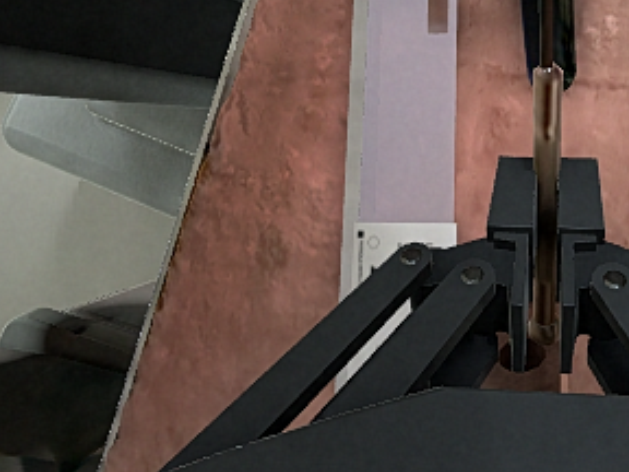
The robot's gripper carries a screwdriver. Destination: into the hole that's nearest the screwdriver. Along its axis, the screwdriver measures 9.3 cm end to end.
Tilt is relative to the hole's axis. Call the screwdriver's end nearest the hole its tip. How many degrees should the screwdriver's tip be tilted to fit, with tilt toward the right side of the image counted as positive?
2°

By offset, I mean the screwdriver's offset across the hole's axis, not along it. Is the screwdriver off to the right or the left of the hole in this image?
The right

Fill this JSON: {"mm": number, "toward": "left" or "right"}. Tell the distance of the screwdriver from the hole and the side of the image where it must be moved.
{"mm": 6, "toward": "left"}

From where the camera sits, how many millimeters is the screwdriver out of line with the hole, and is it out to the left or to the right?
6 mm, to the right

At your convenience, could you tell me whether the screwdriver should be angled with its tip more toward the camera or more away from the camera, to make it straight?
Toward
